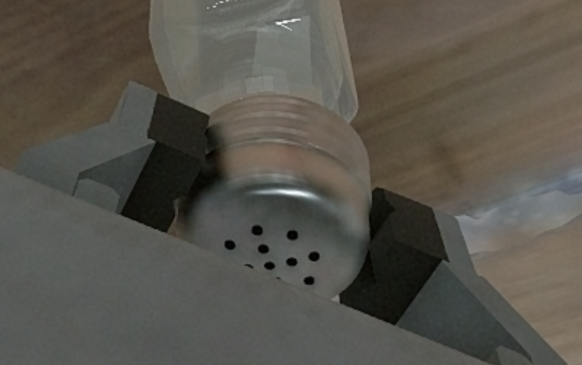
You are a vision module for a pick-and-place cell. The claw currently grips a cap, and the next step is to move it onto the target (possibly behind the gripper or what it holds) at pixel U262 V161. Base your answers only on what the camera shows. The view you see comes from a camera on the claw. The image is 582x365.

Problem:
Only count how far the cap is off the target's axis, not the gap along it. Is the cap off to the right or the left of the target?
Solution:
It's off to the right.
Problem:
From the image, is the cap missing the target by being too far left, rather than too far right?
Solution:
No
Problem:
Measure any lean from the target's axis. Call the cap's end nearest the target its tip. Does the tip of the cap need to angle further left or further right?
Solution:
Further left
